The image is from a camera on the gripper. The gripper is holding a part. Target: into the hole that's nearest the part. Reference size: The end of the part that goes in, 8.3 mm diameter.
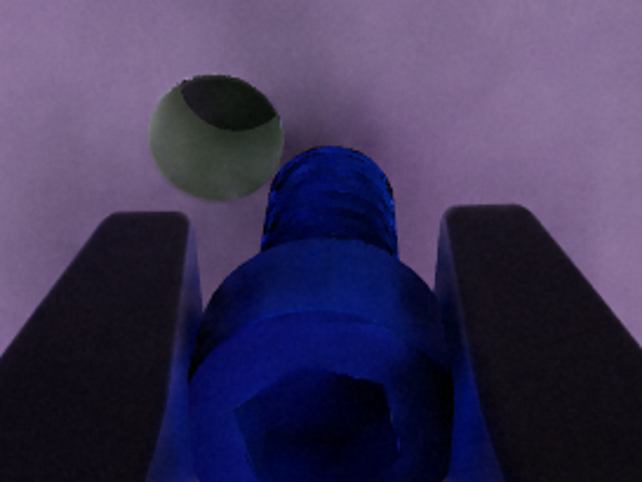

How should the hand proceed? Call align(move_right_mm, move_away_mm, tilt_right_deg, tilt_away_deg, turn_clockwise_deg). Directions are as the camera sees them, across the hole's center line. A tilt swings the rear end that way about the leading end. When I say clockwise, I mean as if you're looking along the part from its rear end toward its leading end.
align(-8.3, -1.7, 0, 1, 0)

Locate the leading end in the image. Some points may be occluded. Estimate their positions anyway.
(330, 201)

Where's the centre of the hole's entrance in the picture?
(215, 139)

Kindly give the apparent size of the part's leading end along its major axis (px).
126 px

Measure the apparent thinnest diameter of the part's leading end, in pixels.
115 px

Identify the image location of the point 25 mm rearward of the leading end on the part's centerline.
(314, 404)

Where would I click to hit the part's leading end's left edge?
(268, 190)

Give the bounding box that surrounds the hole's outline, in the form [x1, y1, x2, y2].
[150, 76, 281, 200]

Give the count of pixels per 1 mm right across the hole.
14.8

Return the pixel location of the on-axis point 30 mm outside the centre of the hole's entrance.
(143, 369)

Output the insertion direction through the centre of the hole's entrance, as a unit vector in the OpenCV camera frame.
[0.11, -0.45, 0.89]

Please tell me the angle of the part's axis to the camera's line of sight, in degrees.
23 degrees

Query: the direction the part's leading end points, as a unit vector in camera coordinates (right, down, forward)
[0.12, -0.44, 0.89]

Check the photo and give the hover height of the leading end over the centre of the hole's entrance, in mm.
3.0 mm

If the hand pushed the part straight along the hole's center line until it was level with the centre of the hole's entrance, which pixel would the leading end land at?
(331, 184)

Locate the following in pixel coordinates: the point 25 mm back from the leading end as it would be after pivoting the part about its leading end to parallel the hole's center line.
(317, 409)

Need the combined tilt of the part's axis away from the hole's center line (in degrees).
1 degree
